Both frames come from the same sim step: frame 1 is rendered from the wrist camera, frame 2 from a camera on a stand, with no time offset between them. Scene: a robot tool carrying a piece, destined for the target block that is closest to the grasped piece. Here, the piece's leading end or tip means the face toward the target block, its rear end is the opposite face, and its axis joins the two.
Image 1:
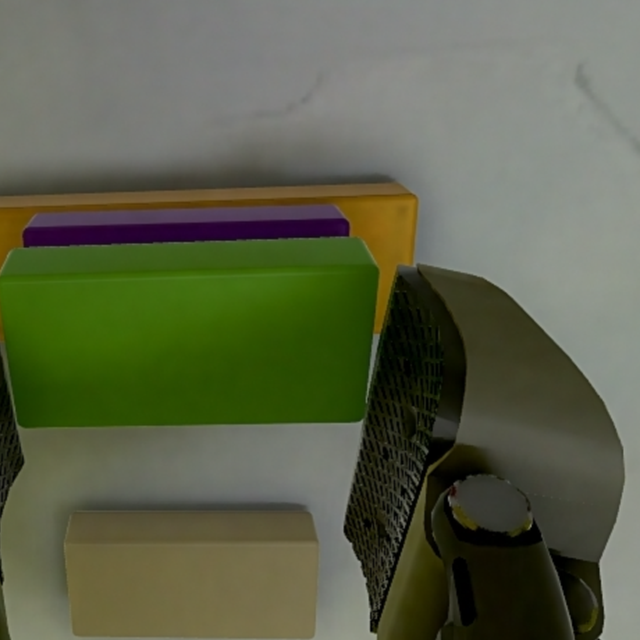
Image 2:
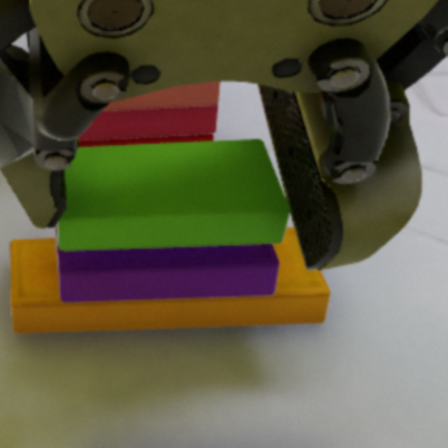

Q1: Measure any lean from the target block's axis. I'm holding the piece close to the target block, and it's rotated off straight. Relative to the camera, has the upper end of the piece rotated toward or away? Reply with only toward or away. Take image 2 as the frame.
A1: toward

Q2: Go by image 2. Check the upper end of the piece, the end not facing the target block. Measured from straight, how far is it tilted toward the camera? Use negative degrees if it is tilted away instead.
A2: 7°

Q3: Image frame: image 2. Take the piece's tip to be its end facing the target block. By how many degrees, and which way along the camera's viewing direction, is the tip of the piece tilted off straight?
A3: 7° away from the camera

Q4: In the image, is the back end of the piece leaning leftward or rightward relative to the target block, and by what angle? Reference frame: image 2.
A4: Rightward, 2°

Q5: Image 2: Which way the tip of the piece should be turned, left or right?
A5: It should be turned to the right.
